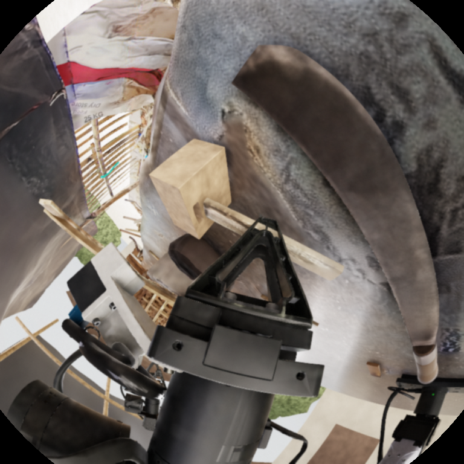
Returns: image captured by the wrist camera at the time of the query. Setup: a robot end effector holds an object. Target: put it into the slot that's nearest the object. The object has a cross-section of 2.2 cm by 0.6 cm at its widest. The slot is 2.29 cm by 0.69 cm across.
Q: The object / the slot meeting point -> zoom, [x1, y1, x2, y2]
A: [180, 150, 280, 250]
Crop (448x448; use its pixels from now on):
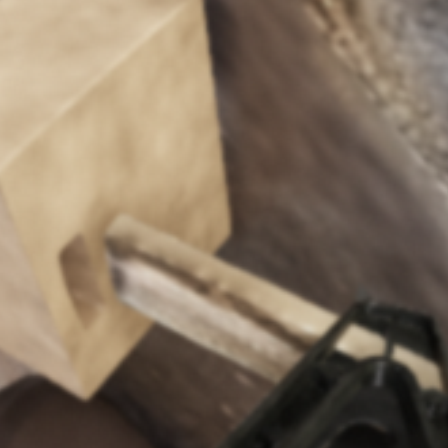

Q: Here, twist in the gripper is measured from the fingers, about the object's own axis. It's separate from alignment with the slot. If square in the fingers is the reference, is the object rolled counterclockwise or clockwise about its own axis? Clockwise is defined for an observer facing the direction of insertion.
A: Counterclockwise

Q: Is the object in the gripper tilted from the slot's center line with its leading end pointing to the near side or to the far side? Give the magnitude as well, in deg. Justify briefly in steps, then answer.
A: If it were straight, the object would be seen about 59° from end-on
It's seen about 66° from end-on
Its rear end leans 66 - 59 = 7° to the far side, so its leading end points to the near side
=> Near side, 7 degrees
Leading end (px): [118, 260]
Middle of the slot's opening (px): [82, 284]
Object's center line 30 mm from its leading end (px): [267, 333]
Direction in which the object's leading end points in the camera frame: [-0.86, -0.44, 0.25]
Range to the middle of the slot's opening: 16.2 cm
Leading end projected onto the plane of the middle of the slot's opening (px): [100, 250]
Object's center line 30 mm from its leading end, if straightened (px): [261, 332]
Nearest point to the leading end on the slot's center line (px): [100, 294]
